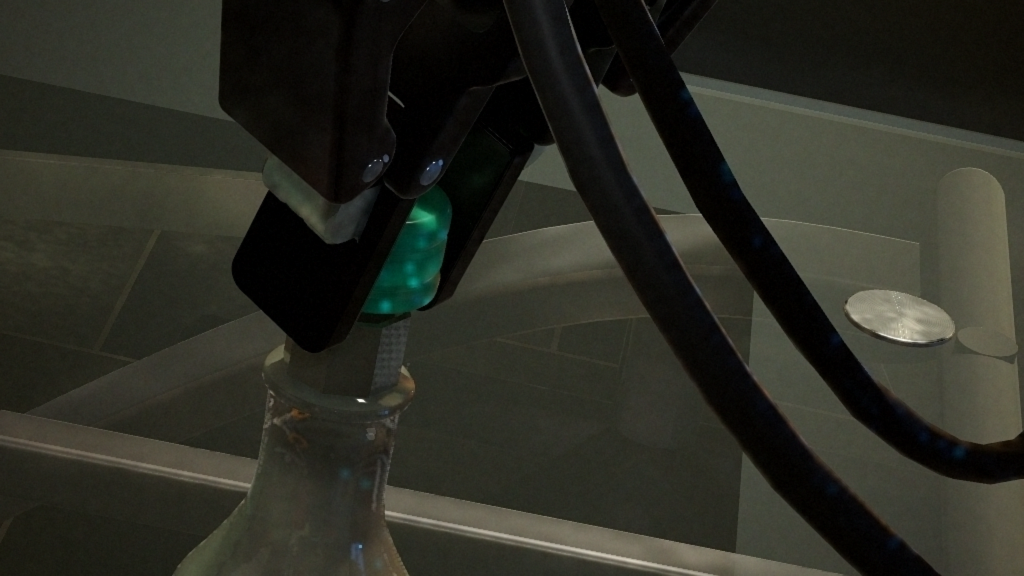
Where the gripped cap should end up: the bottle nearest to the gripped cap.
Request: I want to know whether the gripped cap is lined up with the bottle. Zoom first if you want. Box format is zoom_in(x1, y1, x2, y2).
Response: zoom_in(270, 200, 490, 420)
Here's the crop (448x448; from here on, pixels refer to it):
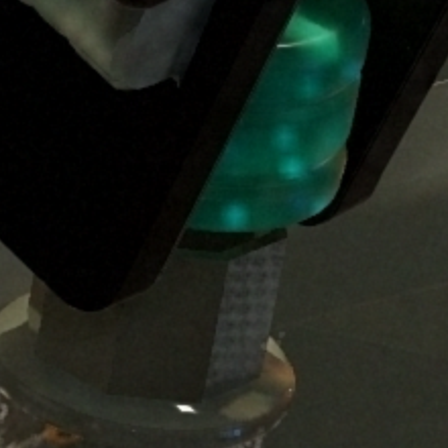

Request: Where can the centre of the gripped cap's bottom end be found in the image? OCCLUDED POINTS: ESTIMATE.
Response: (186,160)

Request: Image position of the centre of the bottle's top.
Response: (169,202)

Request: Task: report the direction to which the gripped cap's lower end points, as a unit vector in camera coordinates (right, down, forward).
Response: [-0.20, 0.88, 0.44]

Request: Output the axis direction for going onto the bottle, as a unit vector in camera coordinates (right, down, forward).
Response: [-0.18, 0.89, 0.43]

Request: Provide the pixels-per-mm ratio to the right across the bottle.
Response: 11.9

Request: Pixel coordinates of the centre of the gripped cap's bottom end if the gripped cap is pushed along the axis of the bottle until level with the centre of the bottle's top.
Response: (175,221)

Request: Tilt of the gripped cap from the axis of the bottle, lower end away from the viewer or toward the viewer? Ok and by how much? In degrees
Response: Away, 0.7 degrees

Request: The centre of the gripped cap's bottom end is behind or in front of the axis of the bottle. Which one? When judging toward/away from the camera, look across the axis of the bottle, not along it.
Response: In front

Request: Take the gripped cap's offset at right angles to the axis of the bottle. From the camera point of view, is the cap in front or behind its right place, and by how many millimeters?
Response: In front, 3.3 mm
